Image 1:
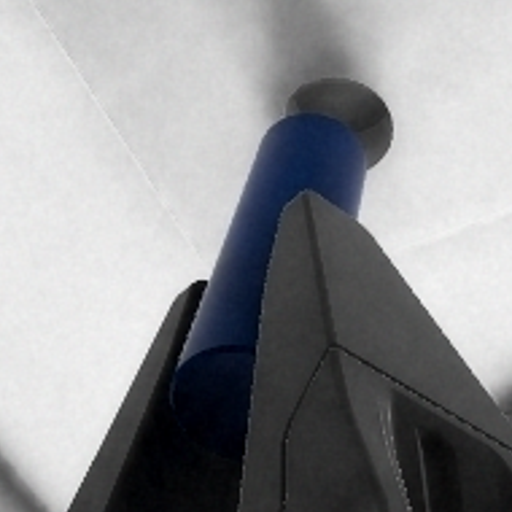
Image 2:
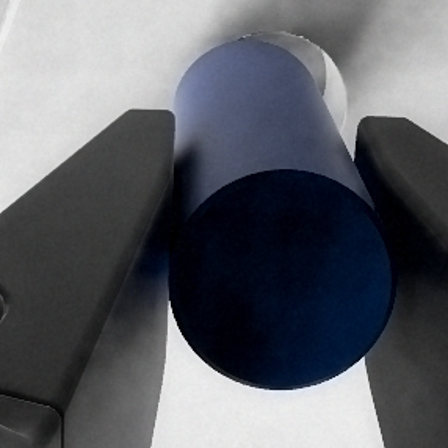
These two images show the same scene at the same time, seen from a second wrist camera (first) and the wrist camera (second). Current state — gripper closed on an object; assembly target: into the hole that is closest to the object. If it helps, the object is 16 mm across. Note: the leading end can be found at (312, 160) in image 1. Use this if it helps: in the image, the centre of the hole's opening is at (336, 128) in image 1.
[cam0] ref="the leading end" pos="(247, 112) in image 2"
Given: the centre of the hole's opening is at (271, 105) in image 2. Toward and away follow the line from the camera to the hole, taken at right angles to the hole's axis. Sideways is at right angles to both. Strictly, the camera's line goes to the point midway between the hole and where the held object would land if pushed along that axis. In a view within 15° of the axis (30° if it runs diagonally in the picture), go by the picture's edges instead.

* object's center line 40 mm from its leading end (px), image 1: (260, 349)
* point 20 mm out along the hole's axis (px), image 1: (323, 200)
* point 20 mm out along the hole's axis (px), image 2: (294, 157)
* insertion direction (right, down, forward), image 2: [-0.09, -0.13, 0.99]
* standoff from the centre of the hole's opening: 6 mm
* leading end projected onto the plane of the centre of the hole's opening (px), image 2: (241, 97)
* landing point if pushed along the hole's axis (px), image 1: (317, 138)
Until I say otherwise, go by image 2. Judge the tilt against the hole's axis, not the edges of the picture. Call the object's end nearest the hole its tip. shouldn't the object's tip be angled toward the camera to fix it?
yes
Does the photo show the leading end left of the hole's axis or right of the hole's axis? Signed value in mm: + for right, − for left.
-3
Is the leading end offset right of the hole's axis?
no
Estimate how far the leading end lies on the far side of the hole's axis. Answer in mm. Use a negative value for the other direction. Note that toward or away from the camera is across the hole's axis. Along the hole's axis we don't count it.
-2
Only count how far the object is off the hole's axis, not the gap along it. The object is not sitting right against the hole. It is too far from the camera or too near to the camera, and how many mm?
Too near to the camera, by 2 mm.
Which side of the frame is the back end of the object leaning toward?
Left
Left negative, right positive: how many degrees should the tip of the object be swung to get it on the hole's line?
-2°
